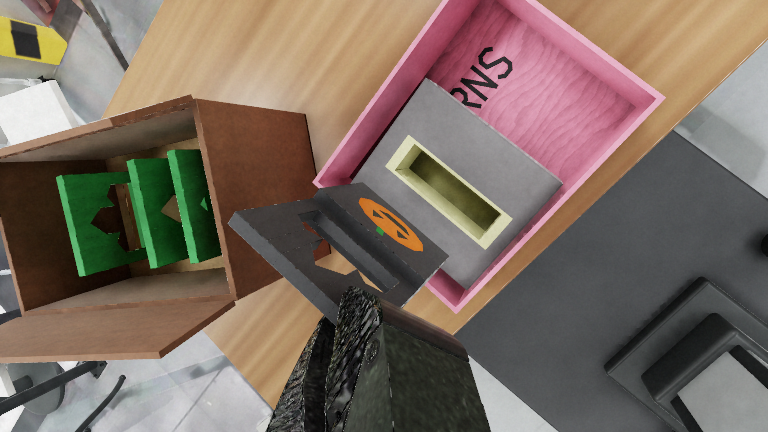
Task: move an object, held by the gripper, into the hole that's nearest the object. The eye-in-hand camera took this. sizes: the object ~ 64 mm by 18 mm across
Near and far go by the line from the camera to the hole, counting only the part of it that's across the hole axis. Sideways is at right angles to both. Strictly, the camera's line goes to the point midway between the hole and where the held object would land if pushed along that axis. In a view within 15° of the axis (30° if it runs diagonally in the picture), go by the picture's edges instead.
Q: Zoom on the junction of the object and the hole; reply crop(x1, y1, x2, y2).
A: crop(140, 10, 520, 390)
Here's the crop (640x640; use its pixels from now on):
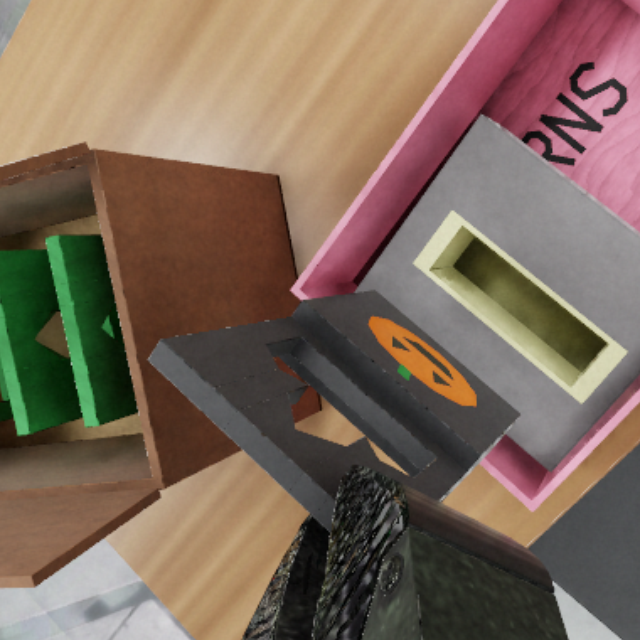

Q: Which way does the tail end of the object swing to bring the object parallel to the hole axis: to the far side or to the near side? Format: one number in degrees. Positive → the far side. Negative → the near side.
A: 0

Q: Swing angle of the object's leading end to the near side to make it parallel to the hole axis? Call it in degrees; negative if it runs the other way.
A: 0

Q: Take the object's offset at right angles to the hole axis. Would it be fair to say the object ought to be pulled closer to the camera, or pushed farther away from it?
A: pulled

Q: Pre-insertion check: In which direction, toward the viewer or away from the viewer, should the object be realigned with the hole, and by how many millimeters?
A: Toward the viewer, 29.5 mm

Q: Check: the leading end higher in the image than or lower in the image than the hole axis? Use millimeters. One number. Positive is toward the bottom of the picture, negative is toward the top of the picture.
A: 6.0

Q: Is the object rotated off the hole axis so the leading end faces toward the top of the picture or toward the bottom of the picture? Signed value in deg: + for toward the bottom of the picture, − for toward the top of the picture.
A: 1
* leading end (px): x=430, y=370
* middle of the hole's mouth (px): x=516, y=306
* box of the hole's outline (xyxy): [428, 224, 609, 388]
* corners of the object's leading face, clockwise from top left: x=374, y=289, x=521, y=414, x=487, y=454, x=345, y=330
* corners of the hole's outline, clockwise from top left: x=462, y=224, x=609, y=344, x=571, y=388, x=428, y=269
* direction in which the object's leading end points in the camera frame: [0.34, -0.12, 0.93]

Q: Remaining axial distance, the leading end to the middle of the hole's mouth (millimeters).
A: Hard to tell from nearly end-on: roughly 15 to 44 mm. A side view would settle it.
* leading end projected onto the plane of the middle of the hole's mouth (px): x=454, y=357
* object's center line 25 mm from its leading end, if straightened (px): x=405, y=385
